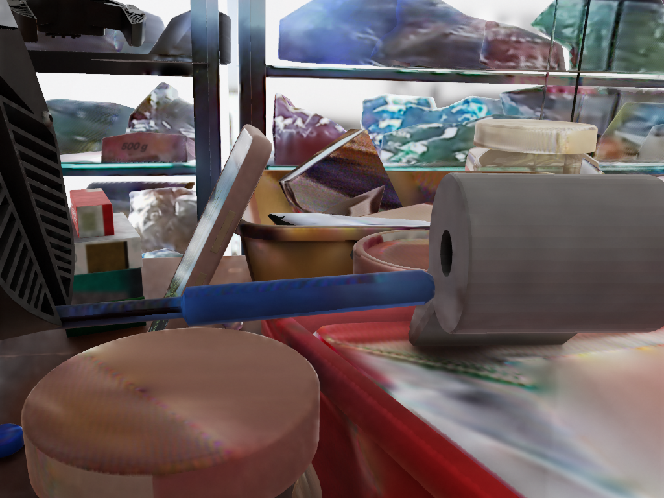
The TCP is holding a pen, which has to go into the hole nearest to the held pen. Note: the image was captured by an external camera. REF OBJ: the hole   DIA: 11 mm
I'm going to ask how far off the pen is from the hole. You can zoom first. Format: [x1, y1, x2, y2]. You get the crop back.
[280, 180, 480, 380]
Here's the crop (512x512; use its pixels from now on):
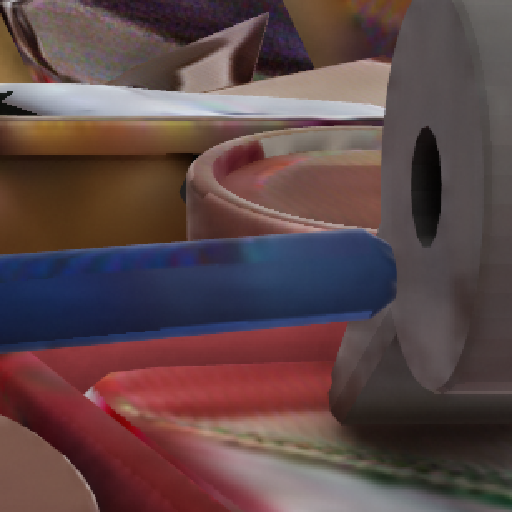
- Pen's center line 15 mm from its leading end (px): (217, 286)
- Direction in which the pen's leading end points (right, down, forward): [1.00, -0.08, 0.06]
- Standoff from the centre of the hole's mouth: 4.4 mm
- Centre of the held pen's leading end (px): (390, 271)
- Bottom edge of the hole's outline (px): (426, 248)

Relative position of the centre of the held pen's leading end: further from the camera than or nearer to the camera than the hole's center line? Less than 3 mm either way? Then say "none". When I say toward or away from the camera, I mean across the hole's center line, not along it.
Nearer

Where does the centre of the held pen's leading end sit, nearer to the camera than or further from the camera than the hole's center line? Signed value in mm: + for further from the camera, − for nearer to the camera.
-5.0

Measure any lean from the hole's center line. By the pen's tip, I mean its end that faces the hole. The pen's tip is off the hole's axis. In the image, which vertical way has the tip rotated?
Up
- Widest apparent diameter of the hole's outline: 120 px
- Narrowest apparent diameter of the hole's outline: 30 px
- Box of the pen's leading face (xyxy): [381, 232, 399, 310]
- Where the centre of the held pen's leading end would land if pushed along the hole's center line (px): (440, 271)
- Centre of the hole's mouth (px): (425, 187)
